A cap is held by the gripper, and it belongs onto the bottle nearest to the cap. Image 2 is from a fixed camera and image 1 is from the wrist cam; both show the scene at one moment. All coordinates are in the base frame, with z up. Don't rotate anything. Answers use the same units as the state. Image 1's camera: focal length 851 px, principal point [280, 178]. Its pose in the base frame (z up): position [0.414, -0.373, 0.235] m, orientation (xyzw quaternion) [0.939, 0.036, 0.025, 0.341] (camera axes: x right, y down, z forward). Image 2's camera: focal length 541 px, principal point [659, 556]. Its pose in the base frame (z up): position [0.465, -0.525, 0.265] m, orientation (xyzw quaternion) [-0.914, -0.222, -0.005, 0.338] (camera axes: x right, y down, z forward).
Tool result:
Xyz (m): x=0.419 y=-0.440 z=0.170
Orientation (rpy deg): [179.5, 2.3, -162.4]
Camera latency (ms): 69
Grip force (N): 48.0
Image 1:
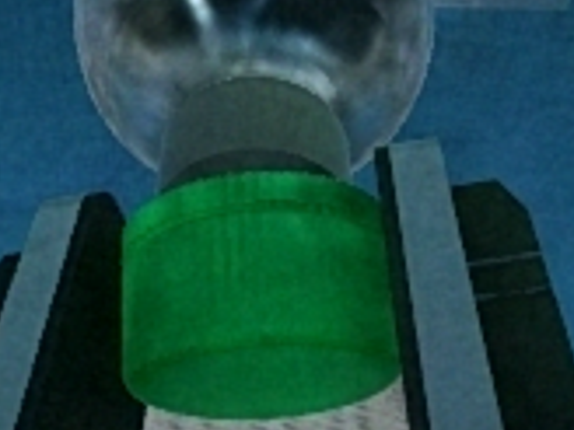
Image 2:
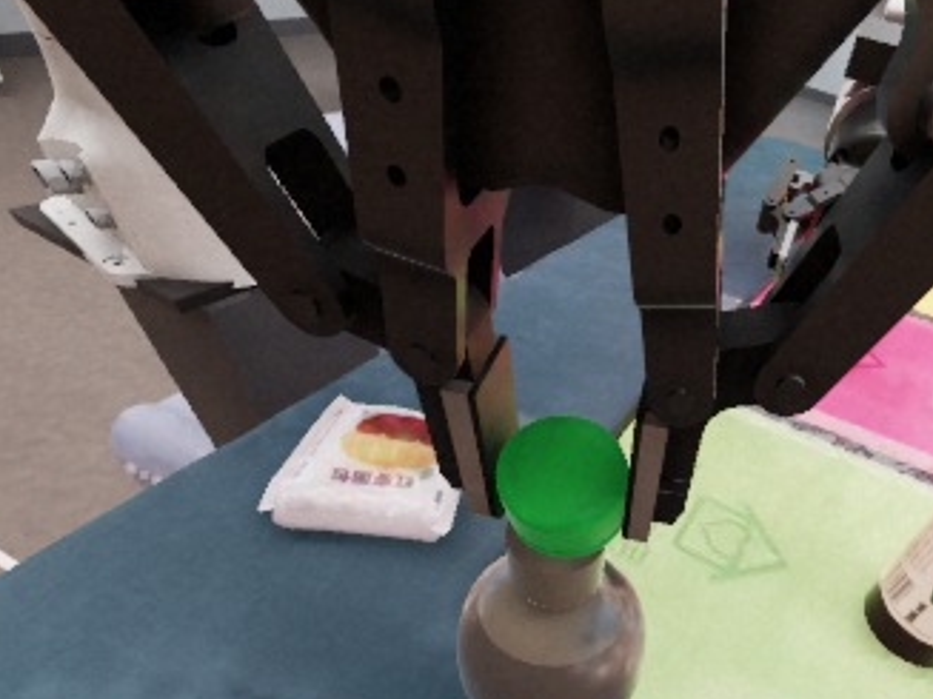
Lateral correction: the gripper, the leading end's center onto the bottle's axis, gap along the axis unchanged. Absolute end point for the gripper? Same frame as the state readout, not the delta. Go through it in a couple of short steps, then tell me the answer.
Now at x=0.419 y=-0.440 z=0.170
Move by x=0.000 y=-0.005 z=0.000
x: 0.419 + 0.000 = 0.419
y: -0.440 - 0.005 = -0.445
z: 0.170 + 0.000 = 0.170
Answer: x=0.419 y=-0.445 z=0.170
